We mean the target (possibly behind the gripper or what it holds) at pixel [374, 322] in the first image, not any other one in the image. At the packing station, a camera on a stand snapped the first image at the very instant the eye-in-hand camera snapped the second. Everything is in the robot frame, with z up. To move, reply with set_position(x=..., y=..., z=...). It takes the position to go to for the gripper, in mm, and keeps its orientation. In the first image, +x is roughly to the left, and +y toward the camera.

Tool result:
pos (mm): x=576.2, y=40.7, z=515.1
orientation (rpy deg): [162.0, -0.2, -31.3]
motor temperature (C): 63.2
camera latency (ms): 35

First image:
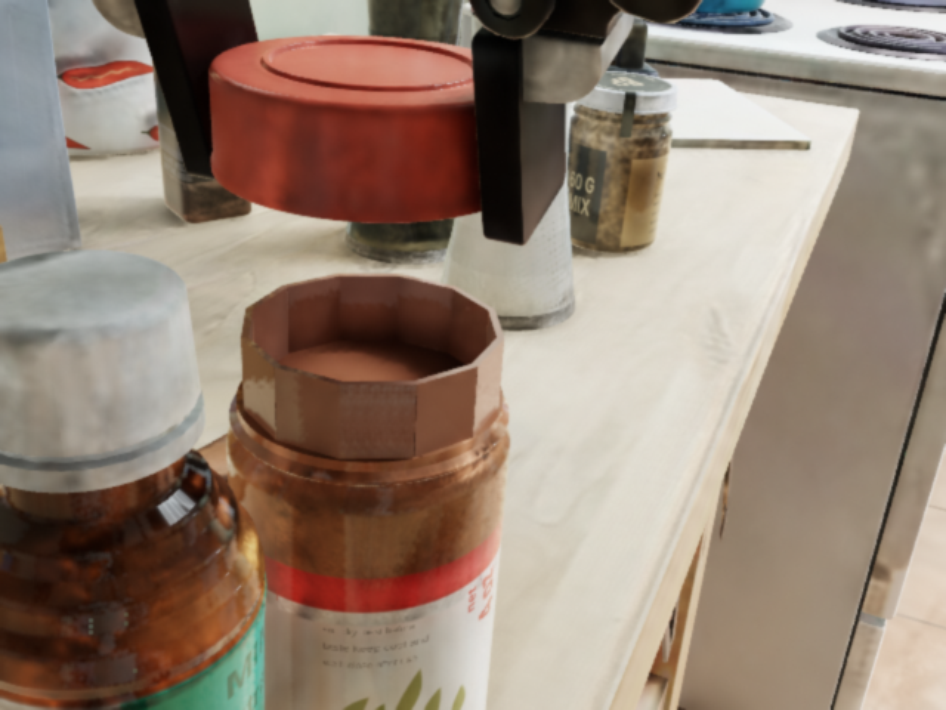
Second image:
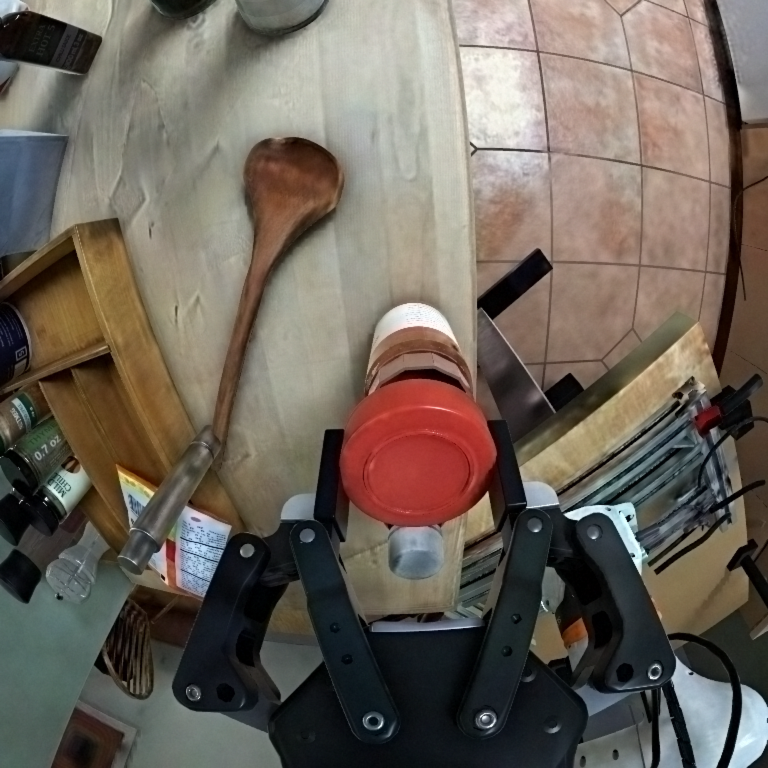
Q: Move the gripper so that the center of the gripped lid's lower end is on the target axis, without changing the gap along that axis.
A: set_position(x=575.4, y=46.1, z=515.1)
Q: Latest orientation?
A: [162.0, -0.2, -31.3]
